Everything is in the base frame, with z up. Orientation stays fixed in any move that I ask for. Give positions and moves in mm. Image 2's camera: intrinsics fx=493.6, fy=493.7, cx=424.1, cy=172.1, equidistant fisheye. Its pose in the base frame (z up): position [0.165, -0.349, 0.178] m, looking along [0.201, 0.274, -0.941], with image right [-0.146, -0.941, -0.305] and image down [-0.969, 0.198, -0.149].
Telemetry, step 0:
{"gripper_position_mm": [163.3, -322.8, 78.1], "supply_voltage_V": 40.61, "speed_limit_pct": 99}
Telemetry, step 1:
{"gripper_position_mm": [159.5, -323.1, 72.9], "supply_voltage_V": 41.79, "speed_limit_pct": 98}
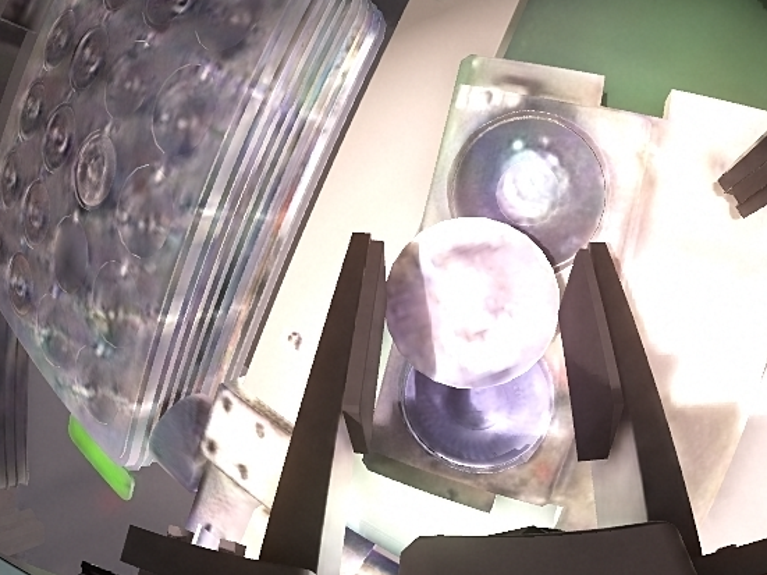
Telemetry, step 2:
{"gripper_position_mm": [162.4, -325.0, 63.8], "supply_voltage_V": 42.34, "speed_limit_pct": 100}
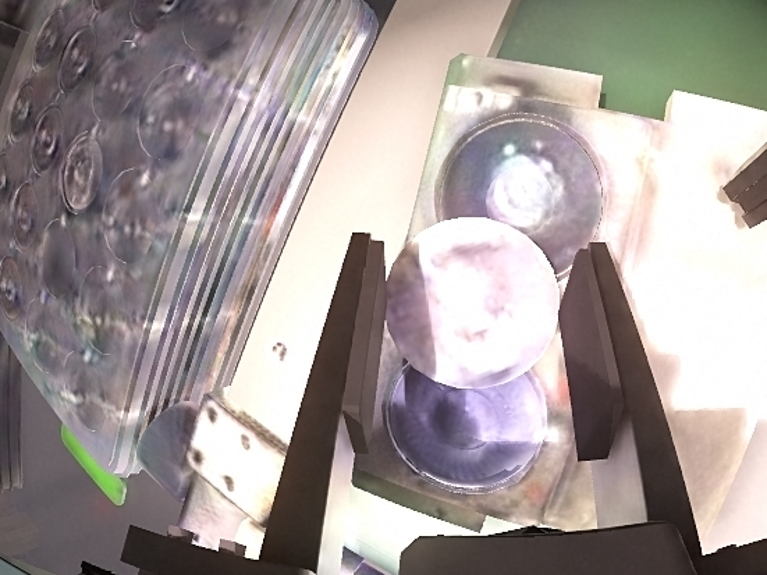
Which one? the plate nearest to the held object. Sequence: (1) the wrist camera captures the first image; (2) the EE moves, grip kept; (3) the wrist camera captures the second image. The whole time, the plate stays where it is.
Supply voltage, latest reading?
42.34 V

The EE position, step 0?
[163.3, -322.8, 78.1]

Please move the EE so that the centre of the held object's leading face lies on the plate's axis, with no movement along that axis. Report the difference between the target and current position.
[-6.3, -2.5, 0.0]

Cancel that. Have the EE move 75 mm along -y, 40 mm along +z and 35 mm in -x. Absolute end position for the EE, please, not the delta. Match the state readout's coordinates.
[127.4, -400.0, 103.8]
